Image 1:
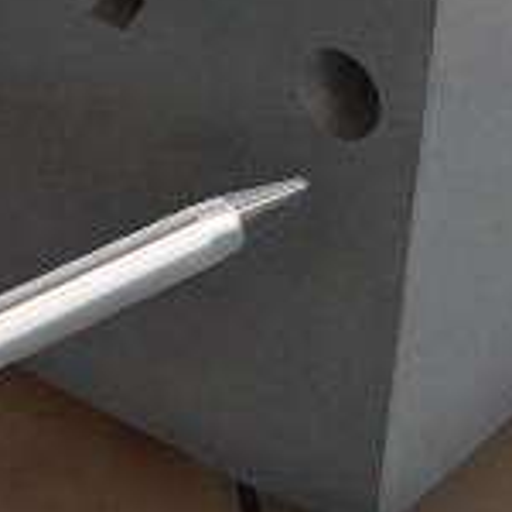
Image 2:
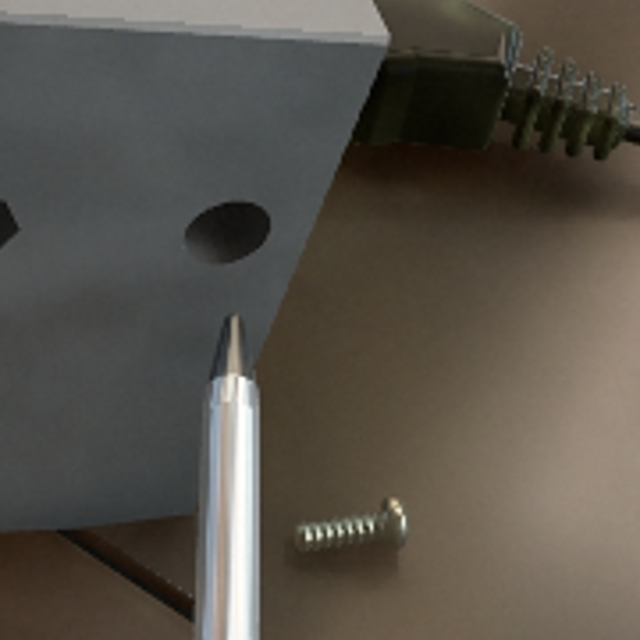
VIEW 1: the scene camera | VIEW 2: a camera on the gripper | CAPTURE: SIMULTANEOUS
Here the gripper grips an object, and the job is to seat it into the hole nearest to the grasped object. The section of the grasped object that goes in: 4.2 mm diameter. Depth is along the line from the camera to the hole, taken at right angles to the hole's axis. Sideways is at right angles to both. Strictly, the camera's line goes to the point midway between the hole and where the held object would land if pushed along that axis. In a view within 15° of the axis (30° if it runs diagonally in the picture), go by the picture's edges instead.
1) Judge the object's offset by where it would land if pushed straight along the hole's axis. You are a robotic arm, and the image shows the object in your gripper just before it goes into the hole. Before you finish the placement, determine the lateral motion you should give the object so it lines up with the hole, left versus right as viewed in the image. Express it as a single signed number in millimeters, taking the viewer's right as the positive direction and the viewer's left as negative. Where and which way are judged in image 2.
+1.6 mm
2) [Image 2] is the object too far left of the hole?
yes
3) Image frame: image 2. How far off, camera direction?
4.8 mm too far from the camera.
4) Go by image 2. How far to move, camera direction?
4.8 mm toward the camera.
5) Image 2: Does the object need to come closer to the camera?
Yes.
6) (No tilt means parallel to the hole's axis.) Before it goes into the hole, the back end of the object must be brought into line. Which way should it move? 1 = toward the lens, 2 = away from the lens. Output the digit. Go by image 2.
2
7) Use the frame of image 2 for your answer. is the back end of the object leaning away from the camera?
no
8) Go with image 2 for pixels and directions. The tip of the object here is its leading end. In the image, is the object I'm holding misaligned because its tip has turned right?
Yes
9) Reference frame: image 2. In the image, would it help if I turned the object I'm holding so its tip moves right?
No
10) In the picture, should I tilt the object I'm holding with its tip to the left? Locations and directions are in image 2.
Yes
